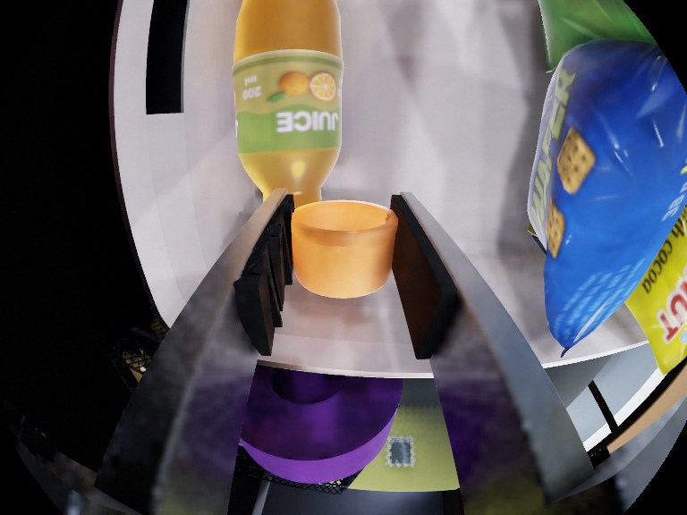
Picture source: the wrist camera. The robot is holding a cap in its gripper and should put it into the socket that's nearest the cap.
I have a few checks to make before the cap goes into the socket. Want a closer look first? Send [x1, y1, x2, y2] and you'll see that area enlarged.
[200, 170, 480, 450]
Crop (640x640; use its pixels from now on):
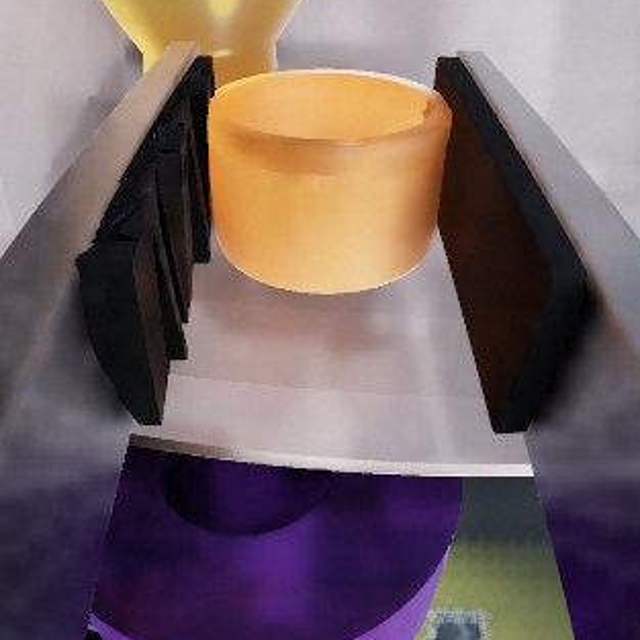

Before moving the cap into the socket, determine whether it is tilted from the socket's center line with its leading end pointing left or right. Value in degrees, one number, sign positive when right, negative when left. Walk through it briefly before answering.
Leading end at [325, 234]
10 mm back along its center line: [326, 167]
If it were straight, that would be at [325, 167]
The difference has a component of 0.1 px right
At about 7.66 px/mm, that's 0.1 / 7.66 = 0.0 mm
Its tail end leans asin(0.0 / 10) = 0° that way
=> 0

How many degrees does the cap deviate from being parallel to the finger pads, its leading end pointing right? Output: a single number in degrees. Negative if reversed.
2

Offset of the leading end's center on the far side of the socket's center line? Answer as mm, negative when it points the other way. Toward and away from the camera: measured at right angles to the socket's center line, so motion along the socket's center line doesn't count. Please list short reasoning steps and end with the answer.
Leading end at [325, 234], socket at [243, 461]
Gap along the axis ≈ 45.2 mm
Pushed straight in, it lands at [323, 449]
Its miss has a component of 8.4 px farther from the camera
Scale that way ≈ 4.18 px/mm
Offset = 8.4 / 4.18 = 2.0 mm
=> 2.0

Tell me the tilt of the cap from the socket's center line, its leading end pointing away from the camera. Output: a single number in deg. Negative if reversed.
1

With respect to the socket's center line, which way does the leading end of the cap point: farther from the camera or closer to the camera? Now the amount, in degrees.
1 deg farther
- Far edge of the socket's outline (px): [244, 399]
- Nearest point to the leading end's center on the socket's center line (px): [218, 245]
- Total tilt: 1 deg
